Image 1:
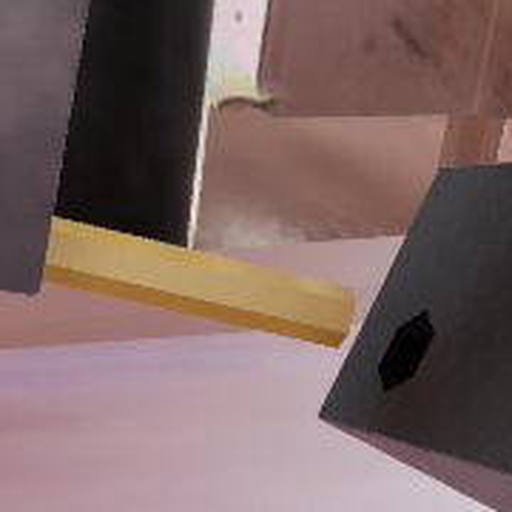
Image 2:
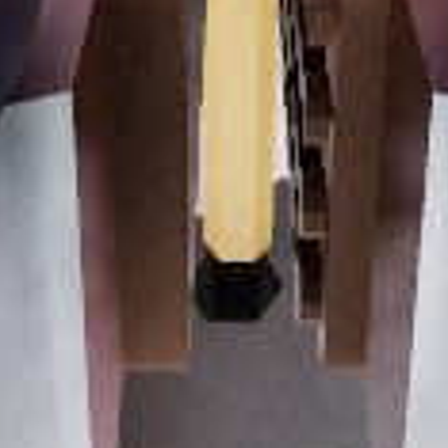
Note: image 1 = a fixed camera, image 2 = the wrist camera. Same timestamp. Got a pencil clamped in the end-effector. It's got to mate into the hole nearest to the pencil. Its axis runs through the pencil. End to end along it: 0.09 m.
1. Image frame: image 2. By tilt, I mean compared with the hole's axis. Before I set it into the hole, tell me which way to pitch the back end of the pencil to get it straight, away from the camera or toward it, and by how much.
Toward the camera by 16°
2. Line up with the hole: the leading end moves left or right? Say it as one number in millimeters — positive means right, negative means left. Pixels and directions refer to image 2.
-0.4
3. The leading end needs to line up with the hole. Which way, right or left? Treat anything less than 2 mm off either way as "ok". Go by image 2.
ok
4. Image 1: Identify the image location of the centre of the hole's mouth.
(405, 351)
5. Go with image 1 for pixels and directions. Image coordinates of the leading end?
(345, 318)
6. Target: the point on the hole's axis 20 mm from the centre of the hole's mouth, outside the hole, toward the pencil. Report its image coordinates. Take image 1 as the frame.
(243, 263)
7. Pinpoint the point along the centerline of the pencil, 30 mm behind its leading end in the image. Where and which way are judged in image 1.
(60, 251)
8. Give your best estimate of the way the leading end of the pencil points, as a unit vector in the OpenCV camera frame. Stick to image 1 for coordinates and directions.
[0.97, 0.21, 0.14]
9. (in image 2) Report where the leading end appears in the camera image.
(238, 241)
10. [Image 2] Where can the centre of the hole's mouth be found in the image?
(234, 284)
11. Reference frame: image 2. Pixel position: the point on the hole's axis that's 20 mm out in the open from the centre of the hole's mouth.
(232, 162)
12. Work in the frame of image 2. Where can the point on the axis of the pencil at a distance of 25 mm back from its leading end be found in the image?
(240, 15)
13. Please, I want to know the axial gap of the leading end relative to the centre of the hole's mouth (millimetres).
7.4 mm
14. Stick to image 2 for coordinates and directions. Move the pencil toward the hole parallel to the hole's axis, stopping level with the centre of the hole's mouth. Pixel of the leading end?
(238, 283)
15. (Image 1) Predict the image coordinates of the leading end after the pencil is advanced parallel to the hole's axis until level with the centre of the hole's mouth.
(403, 350)
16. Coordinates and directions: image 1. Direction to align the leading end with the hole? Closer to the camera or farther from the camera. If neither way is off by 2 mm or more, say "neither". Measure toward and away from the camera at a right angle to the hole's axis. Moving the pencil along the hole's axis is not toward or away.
neither
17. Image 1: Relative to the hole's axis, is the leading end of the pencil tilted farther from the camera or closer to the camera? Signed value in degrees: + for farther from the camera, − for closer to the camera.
-6
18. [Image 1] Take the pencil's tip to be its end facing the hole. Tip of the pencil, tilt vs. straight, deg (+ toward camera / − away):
6°
